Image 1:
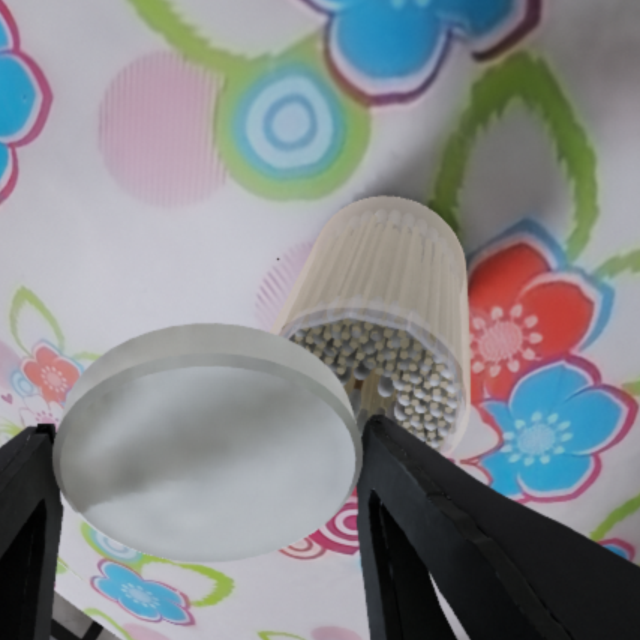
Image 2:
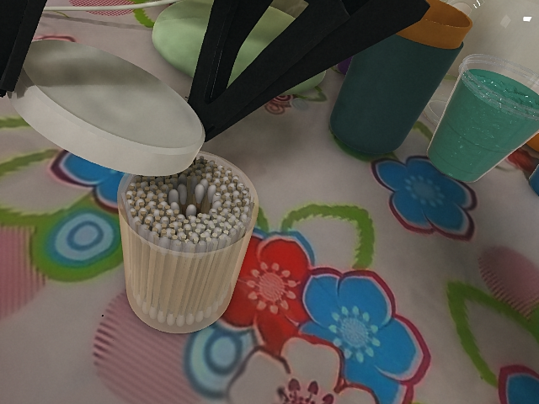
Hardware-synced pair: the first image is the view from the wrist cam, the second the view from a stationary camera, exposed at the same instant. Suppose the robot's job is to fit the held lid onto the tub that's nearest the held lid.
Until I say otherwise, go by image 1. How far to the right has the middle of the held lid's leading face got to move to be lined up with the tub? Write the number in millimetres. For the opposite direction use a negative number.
26

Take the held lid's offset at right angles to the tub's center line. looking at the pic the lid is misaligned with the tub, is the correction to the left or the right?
to the right

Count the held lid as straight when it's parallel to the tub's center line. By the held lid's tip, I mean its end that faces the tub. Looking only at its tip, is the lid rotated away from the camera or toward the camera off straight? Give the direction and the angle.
Away from the camera, 5°

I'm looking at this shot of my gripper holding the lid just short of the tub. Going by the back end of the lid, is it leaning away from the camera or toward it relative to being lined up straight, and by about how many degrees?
Toward the camera, 5°

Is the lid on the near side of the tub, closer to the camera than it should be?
Yes

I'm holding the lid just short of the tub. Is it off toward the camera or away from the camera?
It's off toward the camera.
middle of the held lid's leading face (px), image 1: x=208, y=446
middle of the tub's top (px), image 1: x=356, y=407
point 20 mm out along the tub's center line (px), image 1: x=340, y=468
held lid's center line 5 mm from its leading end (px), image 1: x=209, y=466
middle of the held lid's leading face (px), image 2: x=112, y=116
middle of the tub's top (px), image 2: x=191, y=193
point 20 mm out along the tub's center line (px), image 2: x=195, y=154
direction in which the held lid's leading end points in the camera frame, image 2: [-0.54, 0.71, 0.46]
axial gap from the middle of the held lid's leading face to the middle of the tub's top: 32 mm
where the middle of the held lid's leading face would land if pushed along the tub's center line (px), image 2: x=119, y=188
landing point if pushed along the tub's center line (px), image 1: x=260, y=352

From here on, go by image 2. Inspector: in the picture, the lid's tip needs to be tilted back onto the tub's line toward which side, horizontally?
Right
